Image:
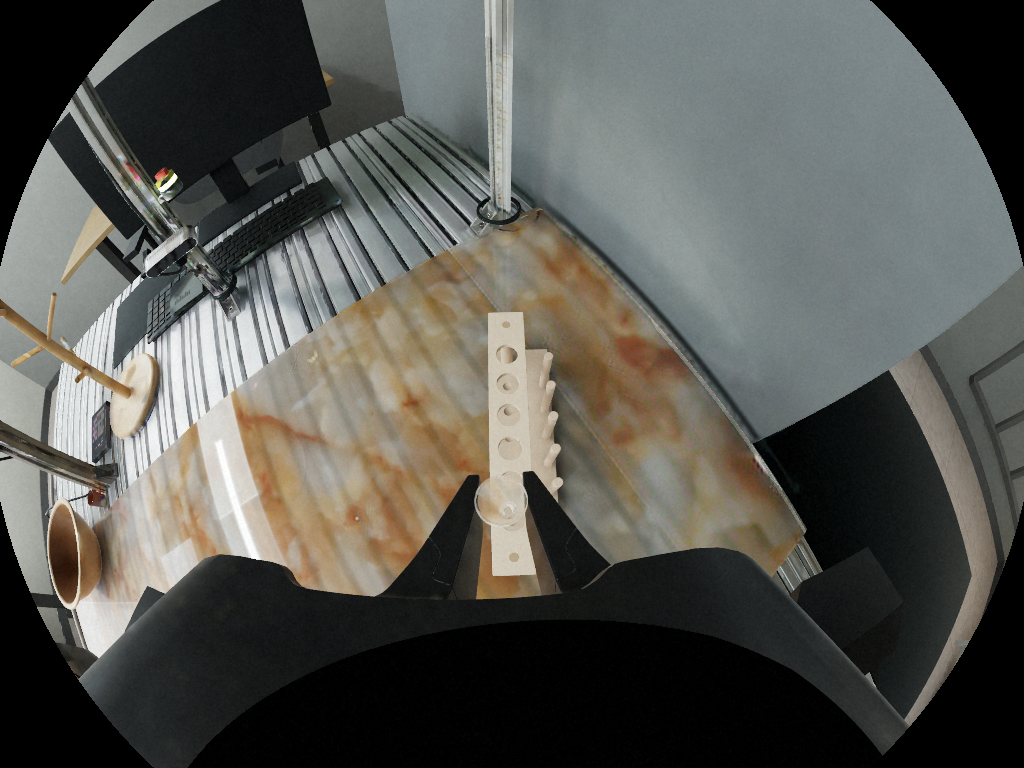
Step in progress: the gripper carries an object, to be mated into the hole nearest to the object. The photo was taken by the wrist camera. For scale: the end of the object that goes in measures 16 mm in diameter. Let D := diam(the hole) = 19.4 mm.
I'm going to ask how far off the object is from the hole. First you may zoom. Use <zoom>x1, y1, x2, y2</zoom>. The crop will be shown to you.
<zoom>460, 450, 560, 550</zoom>
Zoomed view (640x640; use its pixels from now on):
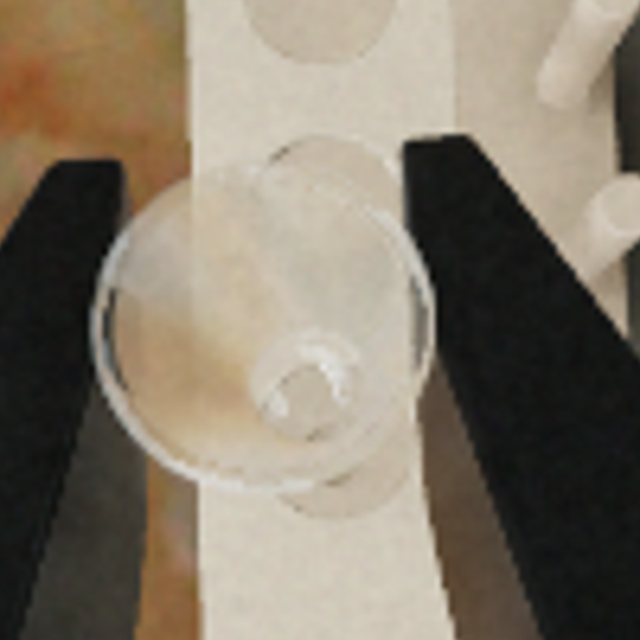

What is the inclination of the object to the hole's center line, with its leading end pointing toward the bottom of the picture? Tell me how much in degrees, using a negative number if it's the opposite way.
-2.0

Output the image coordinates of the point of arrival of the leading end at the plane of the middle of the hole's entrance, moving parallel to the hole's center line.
[310, 388]

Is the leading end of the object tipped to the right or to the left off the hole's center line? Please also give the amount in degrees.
Right, 0.6°

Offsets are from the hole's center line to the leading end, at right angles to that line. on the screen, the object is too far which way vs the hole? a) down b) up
b

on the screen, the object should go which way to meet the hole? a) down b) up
a

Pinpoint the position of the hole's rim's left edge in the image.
[256, 439]

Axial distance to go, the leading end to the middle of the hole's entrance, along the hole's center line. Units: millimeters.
Can't tell exactly when looking along the axis: about 0 to 18 mm. A side view would help.

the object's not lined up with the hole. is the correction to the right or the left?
to the right

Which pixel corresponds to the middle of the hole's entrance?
[336, 439]

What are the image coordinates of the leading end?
[310, 386]

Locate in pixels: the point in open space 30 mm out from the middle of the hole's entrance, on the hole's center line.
[339, 431]
